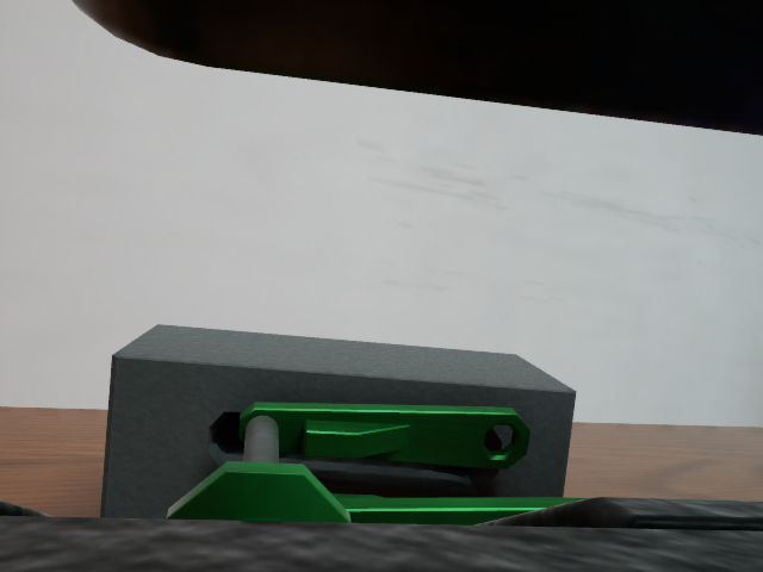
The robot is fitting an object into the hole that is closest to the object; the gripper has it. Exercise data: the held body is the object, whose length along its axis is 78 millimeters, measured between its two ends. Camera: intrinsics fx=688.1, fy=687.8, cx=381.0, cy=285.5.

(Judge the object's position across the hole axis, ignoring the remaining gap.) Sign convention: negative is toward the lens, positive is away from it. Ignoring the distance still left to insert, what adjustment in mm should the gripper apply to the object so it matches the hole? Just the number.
5

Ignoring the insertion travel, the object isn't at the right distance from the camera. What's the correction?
Move it farther from the camera.

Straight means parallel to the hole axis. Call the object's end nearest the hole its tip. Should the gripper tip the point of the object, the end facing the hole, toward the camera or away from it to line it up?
Away from it

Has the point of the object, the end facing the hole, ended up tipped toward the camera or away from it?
Toward the camera

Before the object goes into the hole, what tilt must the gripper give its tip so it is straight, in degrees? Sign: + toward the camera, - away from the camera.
-8°

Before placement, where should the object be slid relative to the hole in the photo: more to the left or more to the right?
It should be slid more to the left.

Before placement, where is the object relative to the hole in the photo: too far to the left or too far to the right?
It's too far to the right.
